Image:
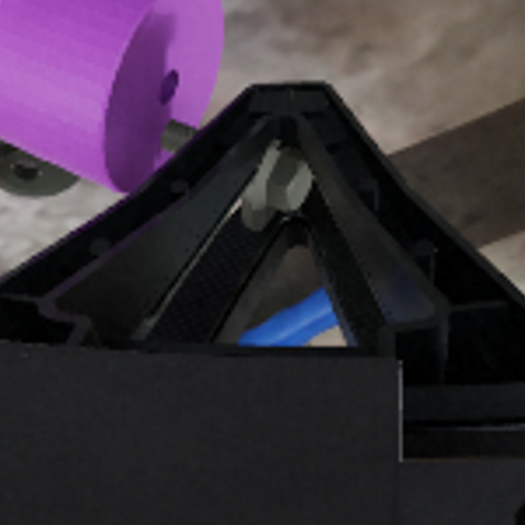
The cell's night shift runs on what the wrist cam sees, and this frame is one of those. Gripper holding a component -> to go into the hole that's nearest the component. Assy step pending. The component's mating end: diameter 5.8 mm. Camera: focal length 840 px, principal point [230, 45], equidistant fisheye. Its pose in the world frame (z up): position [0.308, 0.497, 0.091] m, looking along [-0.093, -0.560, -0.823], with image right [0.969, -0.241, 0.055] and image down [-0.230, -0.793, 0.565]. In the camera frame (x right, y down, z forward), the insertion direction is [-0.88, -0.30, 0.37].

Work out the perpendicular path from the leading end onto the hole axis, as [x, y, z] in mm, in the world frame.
[4.3, 4.4, -4.8]
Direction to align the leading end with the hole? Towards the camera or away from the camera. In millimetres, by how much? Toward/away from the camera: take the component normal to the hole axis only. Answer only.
Away, 0.4 mm
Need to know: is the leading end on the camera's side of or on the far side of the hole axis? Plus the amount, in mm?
Camera's side, 0.4 mm
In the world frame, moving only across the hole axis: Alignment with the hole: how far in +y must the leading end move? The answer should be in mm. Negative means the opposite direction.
4.4
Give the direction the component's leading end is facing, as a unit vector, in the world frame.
[-0.81, 0.17, -0.57]
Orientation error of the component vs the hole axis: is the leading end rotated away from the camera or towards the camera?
Away
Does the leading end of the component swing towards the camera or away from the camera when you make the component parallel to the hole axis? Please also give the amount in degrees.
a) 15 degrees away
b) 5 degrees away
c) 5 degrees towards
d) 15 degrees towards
c
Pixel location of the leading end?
[166, 133]
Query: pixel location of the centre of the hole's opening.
[169, 87]
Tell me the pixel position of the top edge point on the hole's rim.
[175, 69]
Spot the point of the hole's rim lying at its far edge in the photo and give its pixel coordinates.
[176, 90]
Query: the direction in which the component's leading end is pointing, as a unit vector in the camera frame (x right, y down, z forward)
[-0.85, -0.27, 0.45]
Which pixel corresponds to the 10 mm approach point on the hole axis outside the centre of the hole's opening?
[218, 105]
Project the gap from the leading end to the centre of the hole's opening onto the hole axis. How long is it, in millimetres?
2.8 mm
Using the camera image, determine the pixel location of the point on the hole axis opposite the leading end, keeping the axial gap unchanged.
[182, 92]
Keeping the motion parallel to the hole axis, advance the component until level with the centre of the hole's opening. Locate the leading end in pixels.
[152, 127]
